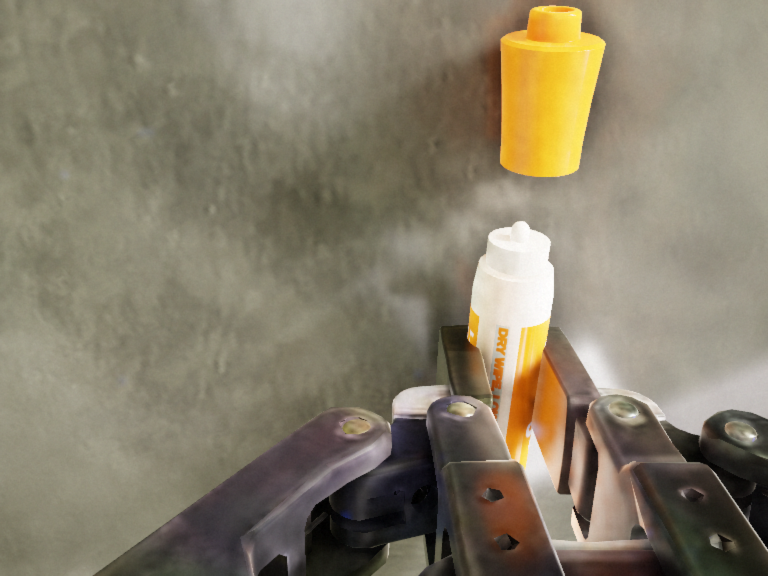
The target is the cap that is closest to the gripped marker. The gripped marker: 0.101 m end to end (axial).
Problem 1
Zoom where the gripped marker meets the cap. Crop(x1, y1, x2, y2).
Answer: crop(360, 110, 690, 440)
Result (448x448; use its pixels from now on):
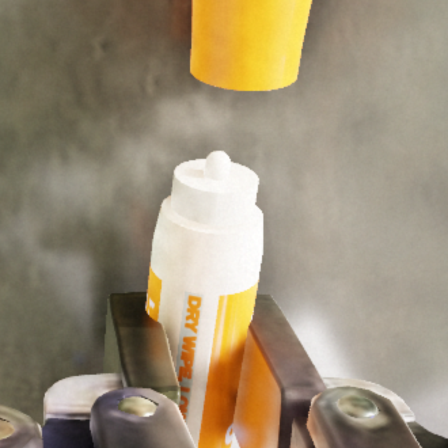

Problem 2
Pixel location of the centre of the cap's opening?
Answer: (243, 72)

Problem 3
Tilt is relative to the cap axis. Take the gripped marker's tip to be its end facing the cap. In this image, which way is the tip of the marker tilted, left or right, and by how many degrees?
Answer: Right, 2 degrees

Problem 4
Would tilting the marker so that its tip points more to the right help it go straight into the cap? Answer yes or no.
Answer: no

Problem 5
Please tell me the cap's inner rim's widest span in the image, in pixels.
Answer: 97 px

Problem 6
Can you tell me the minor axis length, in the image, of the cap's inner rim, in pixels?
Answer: 32 px

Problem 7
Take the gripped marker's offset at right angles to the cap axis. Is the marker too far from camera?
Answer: No

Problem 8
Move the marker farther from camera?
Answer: Yes

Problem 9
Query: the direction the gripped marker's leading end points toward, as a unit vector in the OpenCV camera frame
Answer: [0.03, -0.88, -0.47]

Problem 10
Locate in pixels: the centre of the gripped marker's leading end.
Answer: (219, 151)

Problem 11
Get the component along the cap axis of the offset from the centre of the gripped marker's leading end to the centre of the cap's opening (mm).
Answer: 11.5 mm

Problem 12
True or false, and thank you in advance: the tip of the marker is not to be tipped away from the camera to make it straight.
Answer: True

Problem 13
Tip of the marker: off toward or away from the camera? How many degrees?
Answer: Away, 2°
